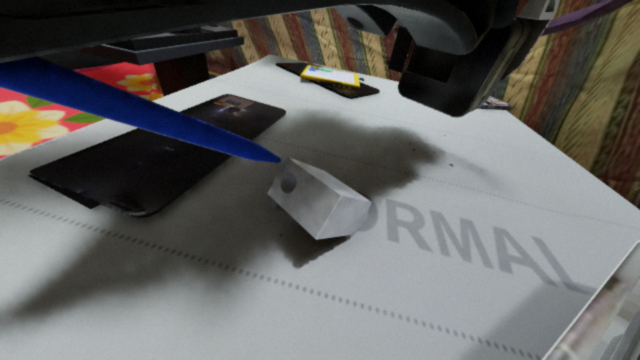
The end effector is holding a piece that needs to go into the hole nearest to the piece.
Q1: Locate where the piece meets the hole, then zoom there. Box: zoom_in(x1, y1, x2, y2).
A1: zoom_in(210, 120, 330, 240)
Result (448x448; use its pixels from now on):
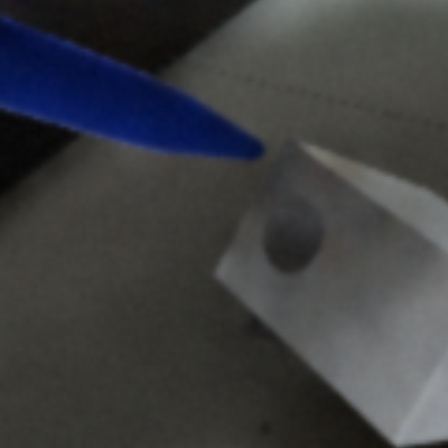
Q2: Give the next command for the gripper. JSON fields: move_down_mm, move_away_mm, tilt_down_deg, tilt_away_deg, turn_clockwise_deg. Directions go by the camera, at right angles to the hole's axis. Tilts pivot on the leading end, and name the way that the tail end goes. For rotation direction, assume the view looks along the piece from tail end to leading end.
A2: {"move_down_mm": 7.4, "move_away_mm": -2.5, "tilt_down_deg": 0, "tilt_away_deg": 0, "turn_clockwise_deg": 0}
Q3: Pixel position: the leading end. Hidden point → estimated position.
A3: (261, 151)
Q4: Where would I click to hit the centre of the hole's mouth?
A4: (292, 235)
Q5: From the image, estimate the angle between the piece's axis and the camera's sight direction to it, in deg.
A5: 45 degrees
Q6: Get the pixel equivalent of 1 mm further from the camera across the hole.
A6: 7.2
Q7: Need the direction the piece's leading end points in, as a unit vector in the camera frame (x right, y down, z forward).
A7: [0.53, 0.16, 0.84]
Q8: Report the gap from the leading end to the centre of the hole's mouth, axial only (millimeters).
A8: 5 mm
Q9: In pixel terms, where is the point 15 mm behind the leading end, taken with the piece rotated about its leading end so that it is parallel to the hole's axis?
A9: (141, 110)
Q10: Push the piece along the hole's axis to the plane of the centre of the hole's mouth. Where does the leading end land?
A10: (294, 163)
